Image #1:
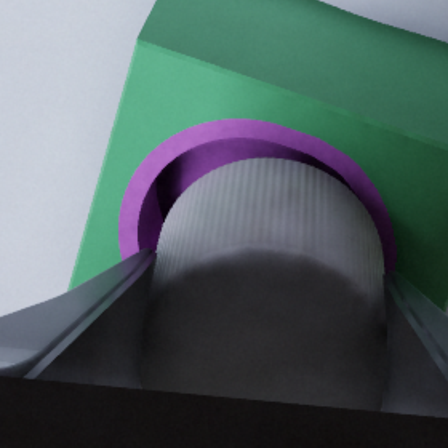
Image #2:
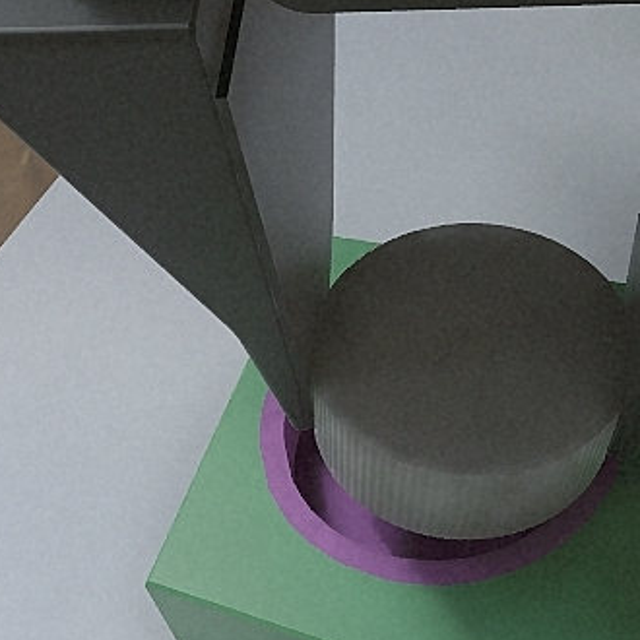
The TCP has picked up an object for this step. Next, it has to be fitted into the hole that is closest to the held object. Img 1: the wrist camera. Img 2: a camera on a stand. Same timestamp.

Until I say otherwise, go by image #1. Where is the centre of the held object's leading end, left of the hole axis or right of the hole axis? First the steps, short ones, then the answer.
Leading end at (274, 261), hole at (254, 249)
Gap along the axis ≈ 1.7 mm
Pushed straight in, it lands at (276, 253)
Its miss has a component of 21.9 px right
Scale that way ≈ 6.05 px/mm
Offset = 21.9 / 6.05 = 3.6 mm
Answer: right
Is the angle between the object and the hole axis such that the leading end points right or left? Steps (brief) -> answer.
Leading end at (274, 261)
10 mm back along its center line: (271, 318)
If it were straight, that would be at (266, 317)
The difference has a component of 5.3 px right
At about 6.62 px/mm, that's 5.3 / 6.62 = 0.8 mm
Its rear end leans asin(0.8 / 10) = 5° that way, so its leading end points left
Answer: left
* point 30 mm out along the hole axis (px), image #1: (219, 438)
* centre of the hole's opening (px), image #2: (433, 424)
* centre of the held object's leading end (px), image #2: (461, 420)
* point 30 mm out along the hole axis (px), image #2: (426, 290)
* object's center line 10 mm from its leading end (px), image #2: (468, 380)
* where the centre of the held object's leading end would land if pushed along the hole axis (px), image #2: (461, 426)
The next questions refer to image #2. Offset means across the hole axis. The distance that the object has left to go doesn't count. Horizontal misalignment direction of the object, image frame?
right
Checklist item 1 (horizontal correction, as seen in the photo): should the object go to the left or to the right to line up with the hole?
Left
